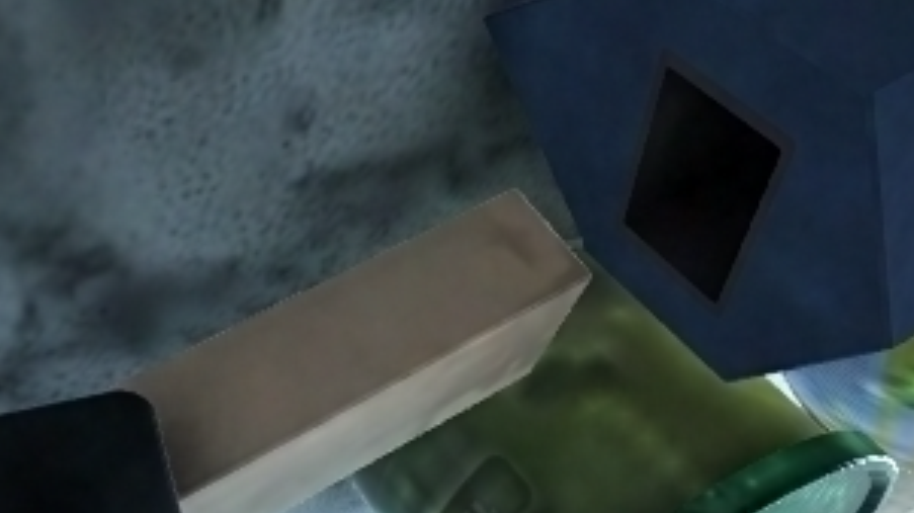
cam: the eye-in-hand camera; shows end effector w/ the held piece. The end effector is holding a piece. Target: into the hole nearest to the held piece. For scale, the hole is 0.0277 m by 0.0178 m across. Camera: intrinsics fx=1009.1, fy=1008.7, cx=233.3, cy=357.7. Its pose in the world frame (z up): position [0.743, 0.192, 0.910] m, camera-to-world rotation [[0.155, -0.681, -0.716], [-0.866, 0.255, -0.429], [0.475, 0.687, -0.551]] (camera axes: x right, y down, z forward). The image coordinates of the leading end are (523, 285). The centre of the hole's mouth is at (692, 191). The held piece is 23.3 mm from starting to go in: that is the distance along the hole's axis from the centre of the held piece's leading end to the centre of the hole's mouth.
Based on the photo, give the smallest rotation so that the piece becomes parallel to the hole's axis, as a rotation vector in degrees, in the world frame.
[-2, -1, 5]
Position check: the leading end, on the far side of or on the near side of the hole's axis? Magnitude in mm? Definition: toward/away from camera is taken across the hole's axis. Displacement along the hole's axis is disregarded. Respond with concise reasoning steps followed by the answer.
Leading end at (523, 285), hole at (692, 191)
Gap along the axis ≈ 23.3 mm
Pushed straight in, it lands at (669, 206)
Its miss has a component of 28.1 px to the far side
Scale that way ≈ 5.0 px/mm
Offset = 28.1 / 5.0 = 5.6 mm
Answer: 5.6 mm to the far side
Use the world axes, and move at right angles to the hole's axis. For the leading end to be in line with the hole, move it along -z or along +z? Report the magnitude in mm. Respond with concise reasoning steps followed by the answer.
Move toward the bottom of the picture ≈ -0.4 mm, along [-0.47, -0.15, 0.87]
Move to the far side ≈ -5.6 mm, along [-0.82, -0.27, -0.50]
z: -0.4 × 0.87 + -5.6 × -0.5 = 2.5 mm
Answer: 2.5 mm +z
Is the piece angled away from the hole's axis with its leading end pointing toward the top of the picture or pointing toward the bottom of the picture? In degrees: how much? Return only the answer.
0°
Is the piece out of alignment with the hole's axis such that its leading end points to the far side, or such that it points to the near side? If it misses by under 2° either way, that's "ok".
far side
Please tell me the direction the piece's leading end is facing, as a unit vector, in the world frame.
[0.23, -0.97, -0.04]
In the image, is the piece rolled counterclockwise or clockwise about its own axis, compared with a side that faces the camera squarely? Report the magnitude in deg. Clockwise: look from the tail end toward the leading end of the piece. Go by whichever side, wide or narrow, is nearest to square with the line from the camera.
20° counterclockwise
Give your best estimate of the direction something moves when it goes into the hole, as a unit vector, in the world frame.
[0.31, -0.95, 0.00]
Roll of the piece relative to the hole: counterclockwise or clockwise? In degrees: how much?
11° clockwise
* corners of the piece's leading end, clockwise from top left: (516, 184), (596, 274), (530, 374), (465, 293)
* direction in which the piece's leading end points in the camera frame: [0.86, -0.43, 0.28]
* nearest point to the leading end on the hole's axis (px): (541, 272)
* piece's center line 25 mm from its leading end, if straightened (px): (356, 375)
